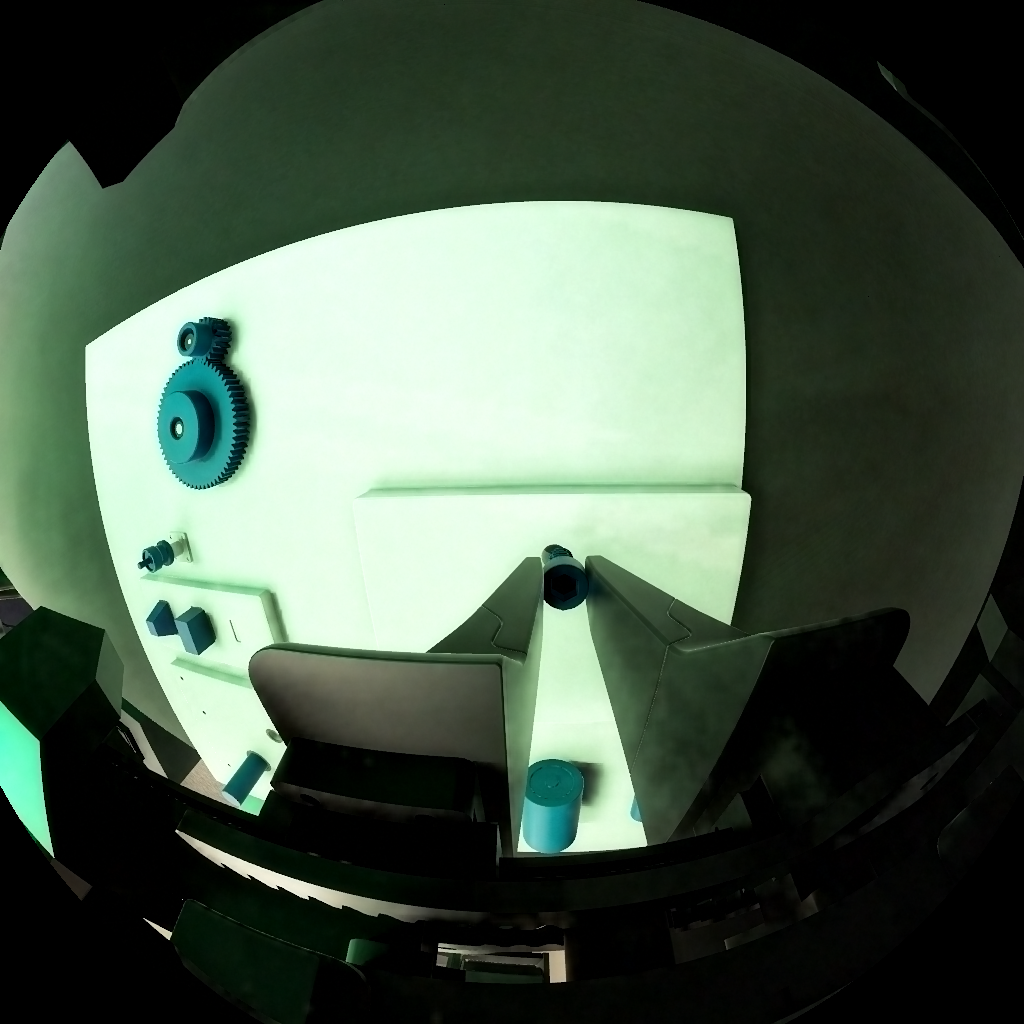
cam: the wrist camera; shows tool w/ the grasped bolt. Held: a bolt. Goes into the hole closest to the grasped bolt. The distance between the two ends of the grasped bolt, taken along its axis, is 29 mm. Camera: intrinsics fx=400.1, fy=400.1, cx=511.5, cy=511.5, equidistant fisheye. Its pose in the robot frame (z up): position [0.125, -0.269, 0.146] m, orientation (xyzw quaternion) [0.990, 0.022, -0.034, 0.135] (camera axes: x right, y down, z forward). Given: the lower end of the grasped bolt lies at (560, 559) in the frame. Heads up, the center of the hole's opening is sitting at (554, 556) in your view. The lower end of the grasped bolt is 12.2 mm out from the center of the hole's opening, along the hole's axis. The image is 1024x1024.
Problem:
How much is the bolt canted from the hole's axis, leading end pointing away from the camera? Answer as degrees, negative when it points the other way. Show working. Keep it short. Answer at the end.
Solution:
If it were straight, the bolt would be seen about 22° from end-on
It's seen about 16° from end-on
Its back end leans 22 - 16 = 6° closer to the camera, so its leading end points farther from the camera
=> 6

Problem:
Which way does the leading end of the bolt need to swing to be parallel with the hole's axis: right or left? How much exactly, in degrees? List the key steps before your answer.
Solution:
Leading end at (560, 559)
20 mm back along its center line: (562, 579)
If it were straight, that would be at (563, 586)
The difference has a component of 0.3 px left
At about 3.6 px/mm, that's 0.3 / 3.6 = 0.1 mm
Its back end leans asin(0.1 / 20) = 0° that way
=> 0°

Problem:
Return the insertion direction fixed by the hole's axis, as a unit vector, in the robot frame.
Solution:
[0.00, 0.00, -1.00]

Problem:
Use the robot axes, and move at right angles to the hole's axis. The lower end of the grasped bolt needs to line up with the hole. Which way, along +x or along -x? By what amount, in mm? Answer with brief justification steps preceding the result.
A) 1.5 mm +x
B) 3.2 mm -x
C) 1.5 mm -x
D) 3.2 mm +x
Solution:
Move right ≈ -2.1 mm, along [0.99, 0.15, 0.00]
Move farther from the camera ≈ 3.7 mm, along [0.15, -0.99, 0.00]
x: -2.1 × 0.99 + 3.7 × 0.15 = -1.5 mm
=> C

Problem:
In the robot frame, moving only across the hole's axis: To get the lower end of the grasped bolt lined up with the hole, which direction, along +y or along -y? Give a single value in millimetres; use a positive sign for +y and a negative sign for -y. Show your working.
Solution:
Move right ≈ -2.1 mm, along [0.99, 0.15, 0.00]
Move farther from the camera ≈ 3.7 mm, along [0.15, -0.99, 0.00]
y: -2.1 × 0.15 + 3.7 × -0.99 = -4.0 mm
=> -4.0

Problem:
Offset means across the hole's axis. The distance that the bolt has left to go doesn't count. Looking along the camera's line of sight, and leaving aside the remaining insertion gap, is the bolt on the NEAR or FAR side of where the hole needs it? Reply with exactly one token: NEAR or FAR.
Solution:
NEAR

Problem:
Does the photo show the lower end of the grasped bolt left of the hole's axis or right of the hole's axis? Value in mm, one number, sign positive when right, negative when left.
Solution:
2.1

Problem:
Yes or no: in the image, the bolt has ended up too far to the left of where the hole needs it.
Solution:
No

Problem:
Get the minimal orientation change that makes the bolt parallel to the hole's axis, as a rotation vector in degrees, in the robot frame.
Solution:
[6, 1, 0]

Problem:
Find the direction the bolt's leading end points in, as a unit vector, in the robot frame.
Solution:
[0.02, -0.11, -0.99]
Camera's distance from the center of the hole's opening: 14.3 cm
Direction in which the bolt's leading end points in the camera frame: [0.09, -0.16, 0.98]
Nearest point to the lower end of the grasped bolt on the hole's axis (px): (555, 570)
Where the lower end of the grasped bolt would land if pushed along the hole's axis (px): (559, 546)
